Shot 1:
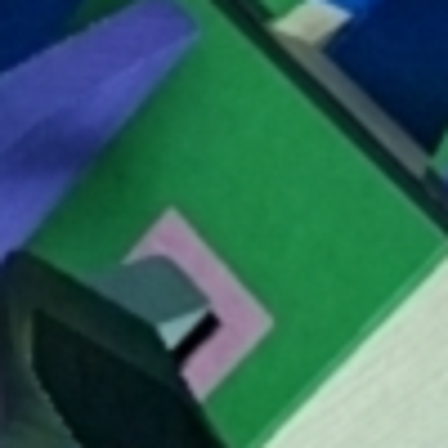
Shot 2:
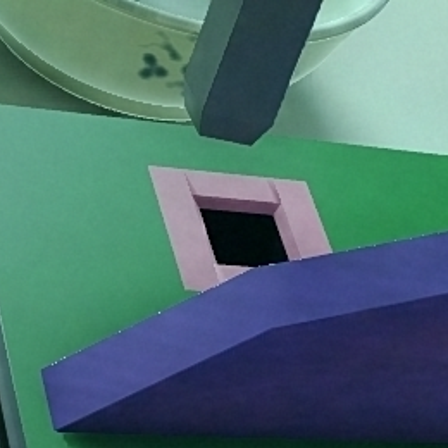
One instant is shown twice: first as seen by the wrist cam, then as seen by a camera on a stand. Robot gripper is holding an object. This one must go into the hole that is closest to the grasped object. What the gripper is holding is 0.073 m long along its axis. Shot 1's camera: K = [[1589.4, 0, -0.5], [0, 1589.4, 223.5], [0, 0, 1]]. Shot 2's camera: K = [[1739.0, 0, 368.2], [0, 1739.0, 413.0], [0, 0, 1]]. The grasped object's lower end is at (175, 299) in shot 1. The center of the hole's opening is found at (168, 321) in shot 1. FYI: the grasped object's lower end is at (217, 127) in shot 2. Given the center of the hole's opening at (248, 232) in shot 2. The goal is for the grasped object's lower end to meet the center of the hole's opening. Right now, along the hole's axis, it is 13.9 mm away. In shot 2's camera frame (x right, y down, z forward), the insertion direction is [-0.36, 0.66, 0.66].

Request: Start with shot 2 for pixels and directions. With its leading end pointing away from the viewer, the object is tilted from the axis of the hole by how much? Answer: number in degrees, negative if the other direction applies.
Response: -12
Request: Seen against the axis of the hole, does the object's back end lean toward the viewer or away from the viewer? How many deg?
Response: away, 12 degrees
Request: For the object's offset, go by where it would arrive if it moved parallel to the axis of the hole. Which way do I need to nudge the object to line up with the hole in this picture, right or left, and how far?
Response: Right, 9.1 mm
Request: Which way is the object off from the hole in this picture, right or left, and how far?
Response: Left, 9.1 mm
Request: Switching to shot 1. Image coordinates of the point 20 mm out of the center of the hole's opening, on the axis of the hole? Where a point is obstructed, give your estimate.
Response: (97, 316)
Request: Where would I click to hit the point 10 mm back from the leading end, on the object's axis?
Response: (144, 310)
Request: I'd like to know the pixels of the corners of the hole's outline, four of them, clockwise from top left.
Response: (170, 261), (223, 322), (167, 382), (116, 320)
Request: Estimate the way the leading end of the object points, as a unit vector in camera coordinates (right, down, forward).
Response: [0.51, -0.11, 0.86]
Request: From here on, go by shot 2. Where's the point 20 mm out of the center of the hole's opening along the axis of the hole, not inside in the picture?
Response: (297, 120)
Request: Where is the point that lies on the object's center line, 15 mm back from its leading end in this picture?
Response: (257, 25)
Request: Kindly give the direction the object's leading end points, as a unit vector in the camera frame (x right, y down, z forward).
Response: [-0.37, 0.78, 0.50]
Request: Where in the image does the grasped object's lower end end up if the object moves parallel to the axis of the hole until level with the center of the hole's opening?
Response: (186, 205)
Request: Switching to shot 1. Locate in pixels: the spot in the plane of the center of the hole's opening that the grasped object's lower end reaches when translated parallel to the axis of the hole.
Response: (223, 304)
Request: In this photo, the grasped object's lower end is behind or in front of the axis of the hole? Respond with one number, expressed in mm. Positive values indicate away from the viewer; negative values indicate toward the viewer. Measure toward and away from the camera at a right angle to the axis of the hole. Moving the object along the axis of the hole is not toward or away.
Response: -8.6
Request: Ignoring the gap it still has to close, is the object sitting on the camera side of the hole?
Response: Yes
